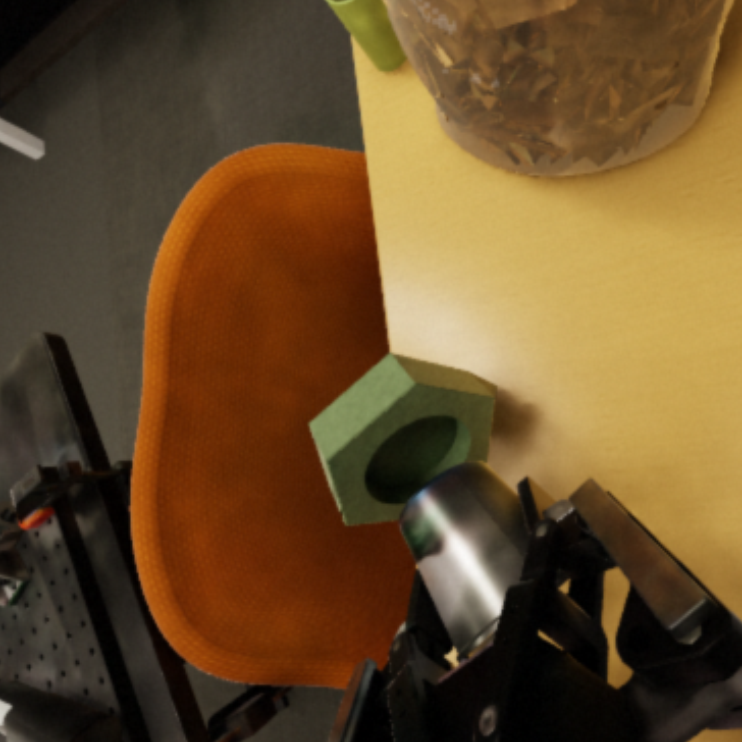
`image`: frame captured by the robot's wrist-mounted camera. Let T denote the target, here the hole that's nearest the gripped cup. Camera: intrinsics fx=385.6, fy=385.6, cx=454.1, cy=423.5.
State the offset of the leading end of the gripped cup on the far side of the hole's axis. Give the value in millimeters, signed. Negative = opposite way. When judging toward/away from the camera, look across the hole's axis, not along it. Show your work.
Leading end at [443, 494], hole at [420, 462]
Gap along the axis ≈ 10.7 mm
Pushed straight in, it lands at [433, 480]
Its miss has a component of 21.8 px away from the camera
Scale that way ≈ 1.17 px/mm
Offset = 21.8 / 1.17 = 18.6 mm
Answer: 18.6
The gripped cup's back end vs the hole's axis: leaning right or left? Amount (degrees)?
right, 1°
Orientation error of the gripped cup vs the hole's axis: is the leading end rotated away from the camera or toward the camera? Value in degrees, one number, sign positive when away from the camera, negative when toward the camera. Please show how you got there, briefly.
If it were straight, the gripped cup would be seen about 59° from end-on
It's seen about 69° from end-on
Its back end leans 69 - 59 = 10° away from the camera, so its leading end points toward the camera
Answer: -10
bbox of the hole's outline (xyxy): [365, 415, 470, 504]
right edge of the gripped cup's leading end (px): [485, 464]
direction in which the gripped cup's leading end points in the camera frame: [-0.55, -0.68, 0.48]
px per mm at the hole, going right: 2.1
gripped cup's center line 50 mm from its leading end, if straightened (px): [501, 579]
